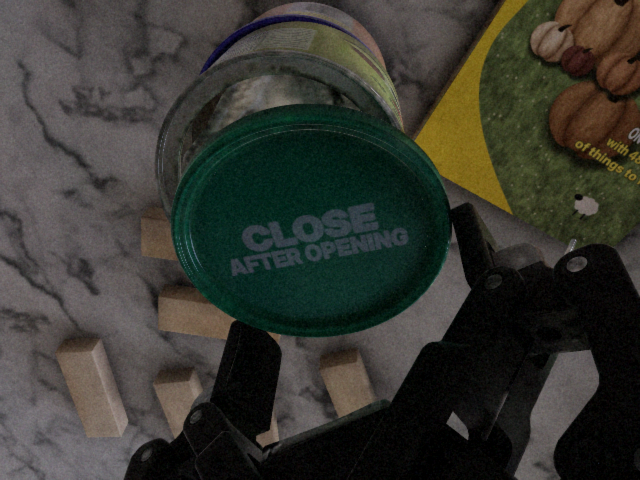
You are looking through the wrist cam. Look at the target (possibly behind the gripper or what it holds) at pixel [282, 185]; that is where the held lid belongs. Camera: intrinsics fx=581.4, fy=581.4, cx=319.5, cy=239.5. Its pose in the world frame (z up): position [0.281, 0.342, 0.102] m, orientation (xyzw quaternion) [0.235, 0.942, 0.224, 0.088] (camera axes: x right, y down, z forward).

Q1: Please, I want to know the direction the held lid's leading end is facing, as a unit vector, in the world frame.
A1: [-0.05, -0.19, -0.98]
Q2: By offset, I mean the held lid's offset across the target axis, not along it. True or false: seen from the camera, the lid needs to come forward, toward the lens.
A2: True
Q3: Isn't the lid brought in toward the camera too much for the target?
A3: No
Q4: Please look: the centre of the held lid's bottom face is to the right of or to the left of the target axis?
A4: right
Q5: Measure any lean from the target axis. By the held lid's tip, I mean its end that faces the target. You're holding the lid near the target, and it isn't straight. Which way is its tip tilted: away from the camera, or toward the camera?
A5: toward
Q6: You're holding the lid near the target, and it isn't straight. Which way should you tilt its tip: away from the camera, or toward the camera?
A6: away
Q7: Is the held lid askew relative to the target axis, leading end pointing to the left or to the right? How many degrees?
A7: 5° left
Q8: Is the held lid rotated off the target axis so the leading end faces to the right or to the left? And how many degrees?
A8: 5° left
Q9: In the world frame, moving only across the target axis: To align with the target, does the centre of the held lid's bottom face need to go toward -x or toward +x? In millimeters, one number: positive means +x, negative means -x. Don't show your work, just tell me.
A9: 4.0
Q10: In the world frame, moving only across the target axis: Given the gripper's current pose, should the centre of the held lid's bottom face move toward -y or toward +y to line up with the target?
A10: -y
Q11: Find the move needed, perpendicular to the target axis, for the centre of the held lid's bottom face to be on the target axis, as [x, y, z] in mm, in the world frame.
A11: [4.0, -14.4, 0.0]
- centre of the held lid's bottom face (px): [311, 229]
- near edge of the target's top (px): [310, 53]
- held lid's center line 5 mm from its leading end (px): [311, 239]
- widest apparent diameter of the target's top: 262 px
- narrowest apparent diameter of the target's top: 238 px
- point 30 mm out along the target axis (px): [269, 225]
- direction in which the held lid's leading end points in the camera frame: [0.01, -0.62, 0.78]
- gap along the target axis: 10.5 mm
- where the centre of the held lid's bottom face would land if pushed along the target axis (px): [314, 215]
